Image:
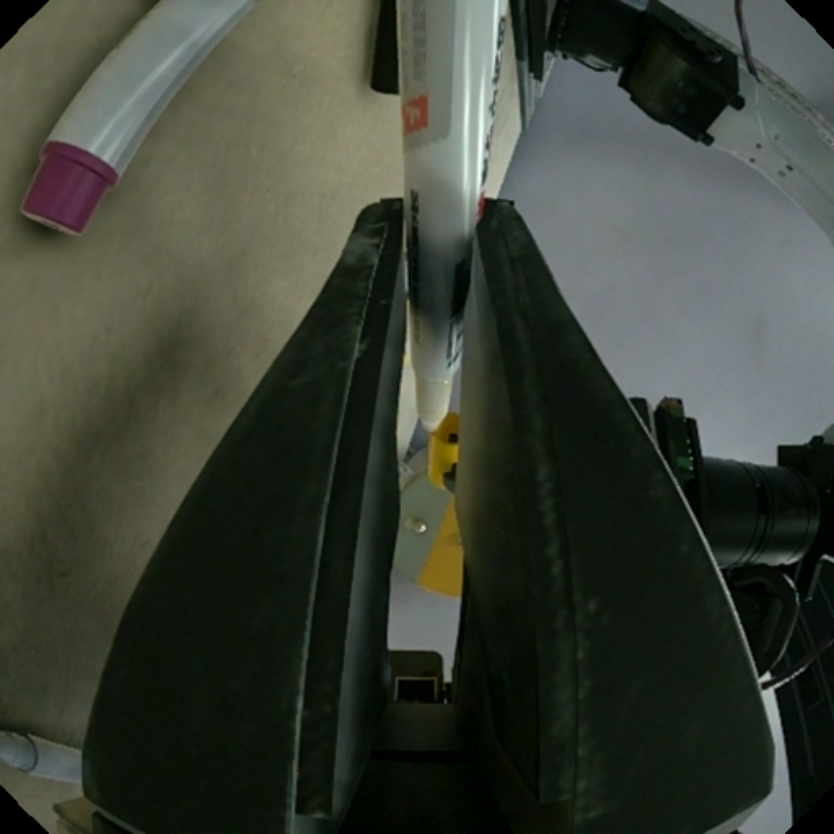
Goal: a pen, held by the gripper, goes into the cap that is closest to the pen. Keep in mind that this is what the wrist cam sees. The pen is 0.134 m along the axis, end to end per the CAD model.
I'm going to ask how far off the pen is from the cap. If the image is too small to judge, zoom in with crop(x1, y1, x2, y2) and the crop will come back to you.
crop(360, 350, 530, 520)
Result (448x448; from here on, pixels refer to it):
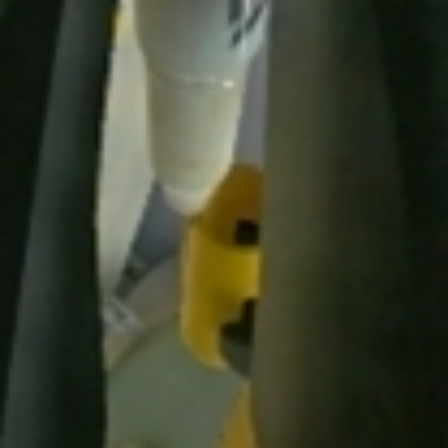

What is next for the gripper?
Shift the pen 6.1 mm to the right and 2.0 mm away from the viewer. Then guide it straight in.

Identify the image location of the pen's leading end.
x=186, y=214

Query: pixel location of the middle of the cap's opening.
x=244, y=206

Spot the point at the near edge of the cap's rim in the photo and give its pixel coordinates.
x=240, y=246

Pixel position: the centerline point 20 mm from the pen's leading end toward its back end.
x=192, y=118

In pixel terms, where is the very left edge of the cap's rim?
x=201, y=202

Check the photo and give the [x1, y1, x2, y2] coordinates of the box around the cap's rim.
[201, 168, 286, 246]

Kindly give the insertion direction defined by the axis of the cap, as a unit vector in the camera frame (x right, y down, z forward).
[0.01, 0.45, 0.89]

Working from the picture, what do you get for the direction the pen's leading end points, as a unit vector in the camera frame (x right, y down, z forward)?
[0.00, 0.46, 0.89]

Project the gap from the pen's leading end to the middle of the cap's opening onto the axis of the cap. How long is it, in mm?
0.8 mm

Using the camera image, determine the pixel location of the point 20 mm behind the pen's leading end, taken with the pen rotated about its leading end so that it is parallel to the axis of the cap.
x=190, y=119

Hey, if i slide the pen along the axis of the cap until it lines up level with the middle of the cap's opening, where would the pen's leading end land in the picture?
x=185, y=217
